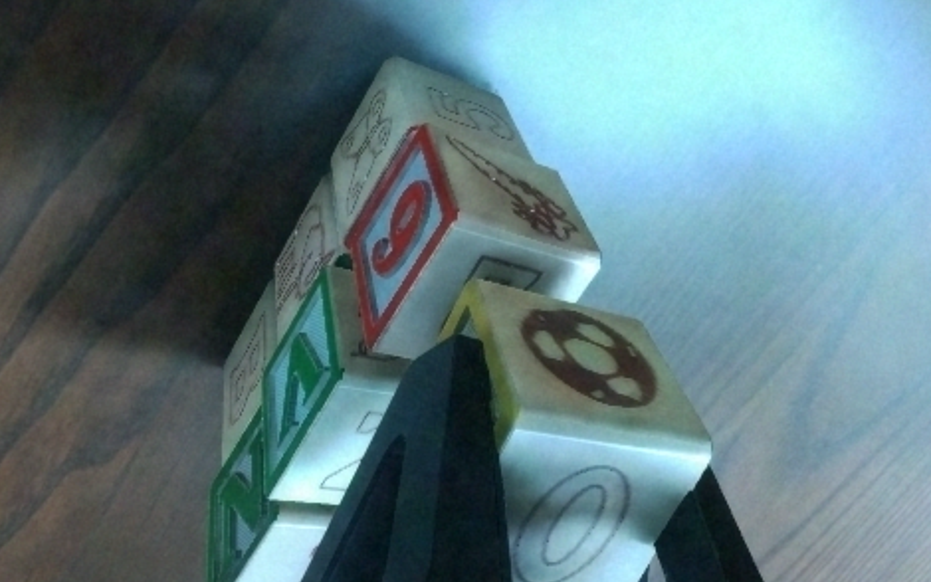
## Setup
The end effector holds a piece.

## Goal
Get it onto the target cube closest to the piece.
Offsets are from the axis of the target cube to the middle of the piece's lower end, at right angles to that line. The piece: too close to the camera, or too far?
Too far
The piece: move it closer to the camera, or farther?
Closer
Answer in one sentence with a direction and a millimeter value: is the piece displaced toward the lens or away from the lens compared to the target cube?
It is displaced 4 mm away from the lens.
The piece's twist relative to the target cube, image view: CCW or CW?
CCW
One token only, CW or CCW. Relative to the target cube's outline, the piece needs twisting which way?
CW
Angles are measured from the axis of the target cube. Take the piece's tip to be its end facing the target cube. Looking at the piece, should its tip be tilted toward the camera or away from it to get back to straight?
toward
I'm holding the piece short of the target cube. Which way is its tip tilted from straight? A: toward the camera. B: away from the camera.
B
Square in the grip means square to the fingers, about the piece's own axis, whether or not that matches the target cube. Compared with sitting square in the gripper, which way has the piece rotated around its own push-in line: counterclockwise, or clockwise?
It has rotated counterclockwise, by 4 degrees.
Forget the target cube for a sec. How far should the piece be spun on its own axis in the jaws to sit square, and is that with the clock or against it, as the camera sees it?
4 degrees with the clock
